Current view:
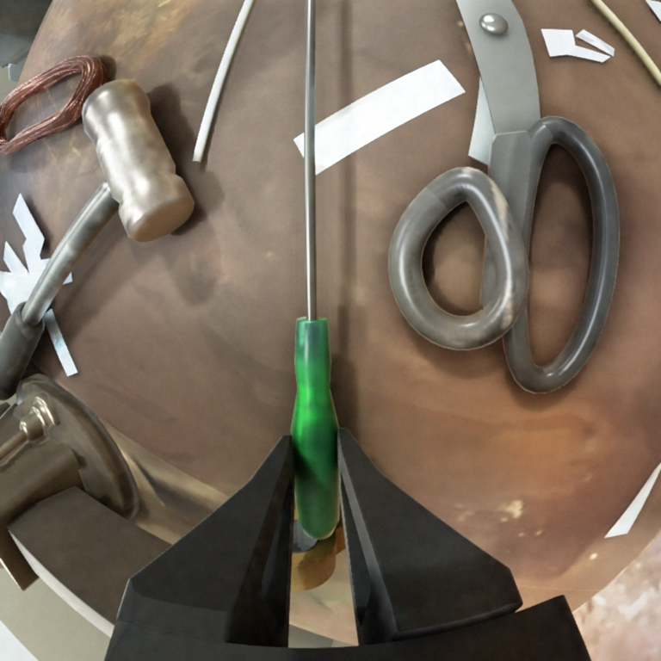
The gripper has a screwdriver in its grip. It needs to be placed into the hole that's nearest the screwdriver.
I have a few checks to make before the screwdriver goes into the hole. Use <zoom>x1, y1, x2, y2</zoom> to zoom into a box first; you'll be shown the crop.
<zoom>240, 430, 420, 610</zoom>
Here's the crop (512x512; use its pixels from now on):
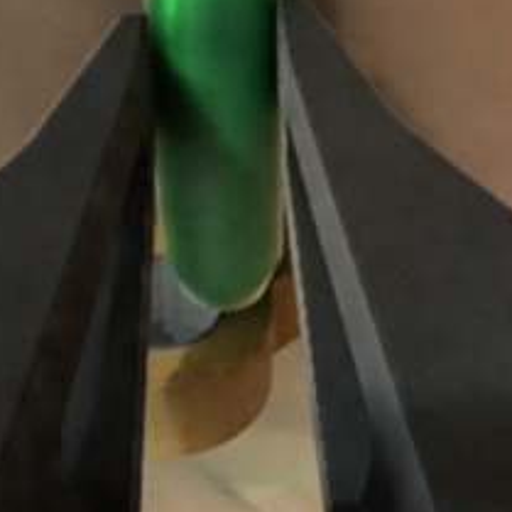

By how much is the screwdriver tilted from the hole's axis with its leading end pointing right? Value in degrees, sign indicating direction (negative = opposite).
1

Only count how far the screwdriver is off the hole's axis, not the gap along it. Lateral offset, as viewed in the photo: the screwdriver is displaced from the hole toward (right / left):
Right

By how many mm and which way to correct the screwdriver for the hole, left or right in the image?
9.6 mm left

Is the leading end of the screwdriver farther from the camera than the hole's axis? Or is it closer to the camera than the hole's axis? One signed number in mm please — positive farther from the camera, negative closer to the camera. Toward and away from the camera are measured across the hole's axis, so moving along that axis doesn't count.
1.9

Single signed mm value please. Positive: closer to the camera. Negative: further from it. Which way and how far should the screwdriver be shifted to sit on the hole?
1.9
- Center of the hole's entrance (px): [160, 300]
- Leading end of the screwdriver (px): [224, 284]
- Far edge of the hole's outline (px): [159, 258]
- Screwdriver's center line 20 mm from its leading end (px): [220, 191]
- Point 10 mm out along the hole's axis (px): [156, 257]
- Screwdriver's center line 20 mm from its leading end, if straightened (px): [223, 192]
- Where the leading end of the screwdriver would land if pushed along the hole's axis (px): [224, 289]
